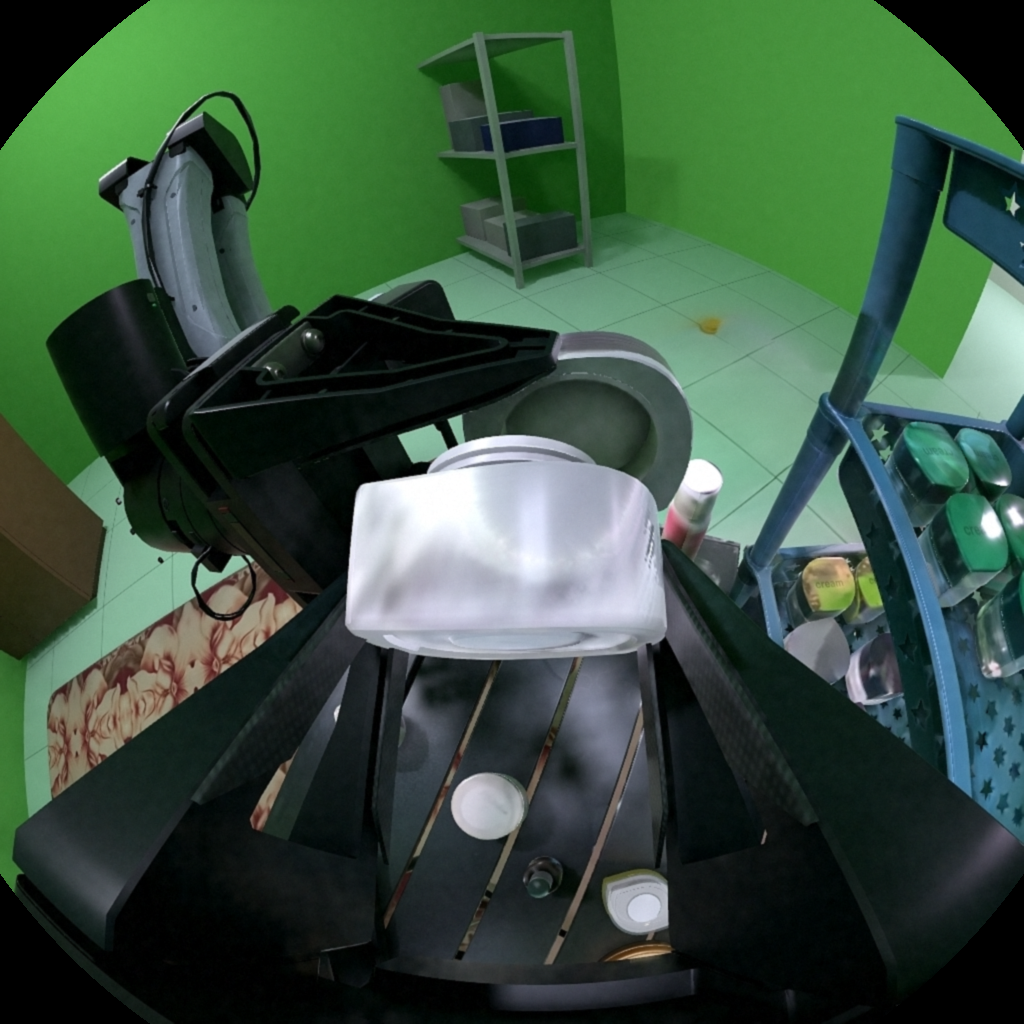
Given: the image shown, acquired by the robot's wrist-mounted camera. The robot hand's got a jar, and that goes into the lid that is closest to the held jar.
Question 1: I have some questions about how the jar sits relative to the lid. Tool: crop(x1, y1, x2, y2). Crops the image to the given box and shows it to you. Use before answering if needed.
crop(330, 170, 800, 640)
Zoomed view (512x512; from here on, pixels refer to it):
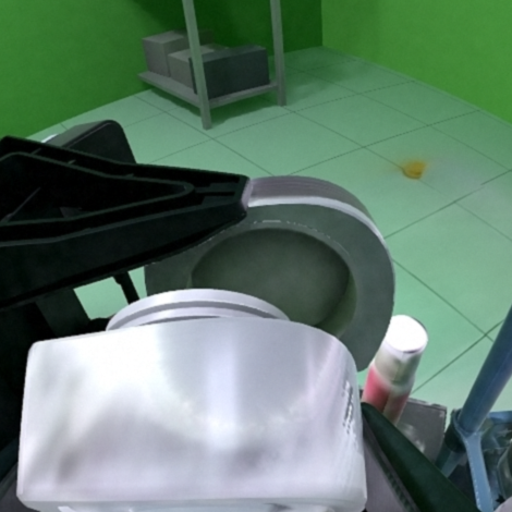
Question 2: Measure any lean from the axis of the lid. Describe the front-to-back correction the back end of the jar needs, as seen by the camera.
Leaning toward the camera
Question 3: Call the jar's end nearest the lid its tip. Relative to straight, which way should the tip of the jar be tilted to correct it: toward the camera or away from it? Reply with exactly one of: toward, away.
away
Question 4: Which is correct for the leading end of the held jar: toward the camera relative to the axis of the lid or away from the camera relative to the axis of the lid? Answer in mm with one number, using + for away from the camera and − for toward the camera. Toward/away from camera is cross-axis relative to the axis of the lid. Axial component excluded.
-3.4
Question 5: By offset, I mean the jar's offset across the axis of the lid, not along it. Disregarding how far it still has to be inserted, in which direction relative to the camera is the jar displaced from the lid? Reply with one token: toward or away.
toward
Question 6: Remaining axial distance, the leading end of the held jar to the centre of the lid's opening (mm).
17.4 mm
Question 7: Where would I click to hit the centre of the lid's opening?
(271, 304)
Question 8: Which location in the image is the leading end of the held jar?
(199, 342)
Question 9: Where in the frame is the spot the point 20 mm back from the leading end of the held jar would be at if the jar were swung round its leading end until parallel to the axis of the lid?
(188, 427)
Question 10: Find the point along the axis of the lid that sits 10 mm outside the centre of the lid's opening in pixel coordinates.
(272, 334)
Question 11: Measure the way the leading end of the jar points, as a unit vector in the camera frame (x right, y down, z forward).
[0.00, -0.91, 0.41]
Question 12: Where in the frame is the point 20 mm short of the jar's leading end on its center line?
(200, 446)
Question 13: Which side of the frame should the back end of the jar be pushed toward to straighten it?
Left
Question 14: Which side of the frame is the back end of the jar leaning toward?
Right
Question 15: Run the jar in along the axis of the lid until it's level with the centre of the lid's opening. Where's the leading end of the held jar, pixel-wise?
(207, 288)
